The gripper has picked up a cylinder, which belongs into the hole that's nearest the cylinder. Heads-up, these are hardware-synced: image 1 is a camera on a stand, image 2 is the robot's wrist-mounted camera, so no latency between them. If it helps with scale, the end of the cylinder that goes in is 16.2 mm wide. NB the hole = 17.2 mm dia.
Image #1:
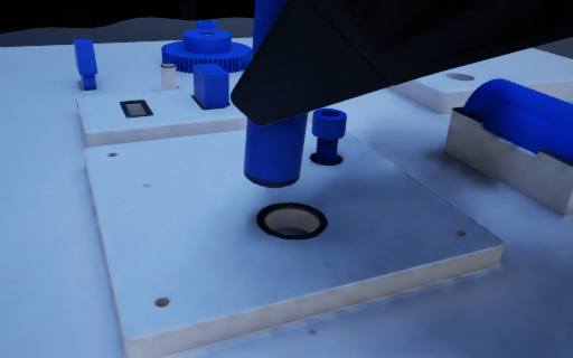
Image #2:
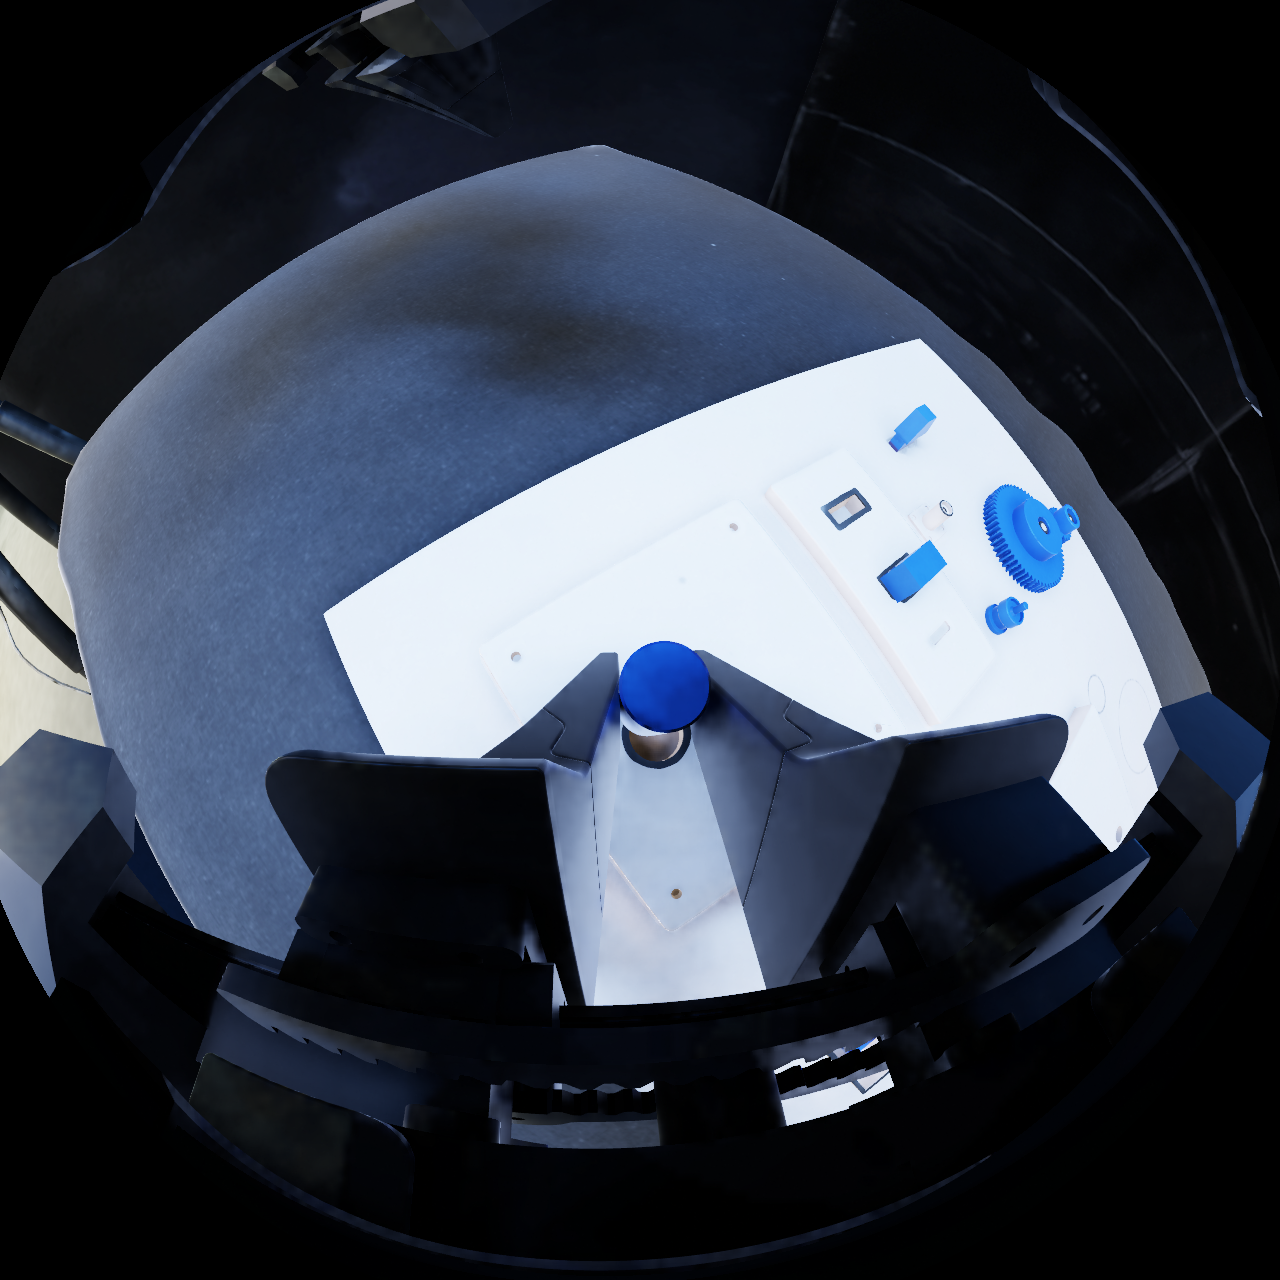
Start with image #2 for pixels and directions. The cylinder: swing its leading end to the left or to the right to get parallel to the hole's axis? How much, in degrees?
3° left

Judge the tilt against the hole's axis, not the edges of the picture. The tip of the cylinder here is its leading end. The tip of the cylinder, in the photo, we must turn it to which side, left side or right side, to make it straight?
left

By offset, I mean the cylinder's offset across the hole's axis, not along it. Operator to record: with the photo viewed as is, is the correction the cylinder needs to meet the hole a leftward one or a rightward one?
Rightward

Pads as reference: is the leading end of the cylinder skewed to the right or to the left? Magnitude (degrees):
1° right

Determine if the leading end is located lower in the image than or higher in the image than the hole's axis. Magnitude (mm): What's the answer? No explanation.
6 mm higher

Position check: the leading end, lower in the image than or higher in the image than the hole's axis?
Higher

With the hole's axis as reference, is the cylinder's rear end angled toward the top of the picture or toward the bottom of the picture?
Down

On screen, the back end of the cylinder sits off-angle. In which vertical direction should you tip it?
Up

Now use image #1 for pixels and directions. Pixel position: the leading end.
(271, 174)

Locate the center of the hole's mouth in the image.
(292, 220)

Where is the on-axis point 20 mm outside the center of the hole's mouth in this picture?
(295, 161)

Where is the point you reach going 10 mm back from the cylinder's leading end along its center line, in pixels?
(274, 143)

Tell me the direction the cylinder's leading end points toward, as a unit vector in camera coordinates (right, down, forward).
[-0.10, 0.86, 0.50]

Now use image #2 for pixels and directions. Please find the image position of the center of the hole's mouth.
(656, 734)

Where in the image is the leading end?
(646, 706)

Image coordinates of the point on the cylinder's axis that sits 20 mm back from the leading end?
(652, 700)

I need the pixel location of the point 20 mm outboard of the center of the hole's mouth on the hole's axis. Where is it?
(666, 728)

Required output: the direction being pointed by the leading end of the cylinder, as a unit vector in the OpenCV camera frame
[-0.05, 0.21, 0.98]

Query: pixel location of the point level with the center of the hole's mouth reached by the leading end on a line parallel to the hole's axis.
(640, 714)

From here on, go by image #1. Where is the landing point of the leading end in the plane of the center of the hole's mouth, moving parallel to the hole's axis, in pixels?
(269, 225)
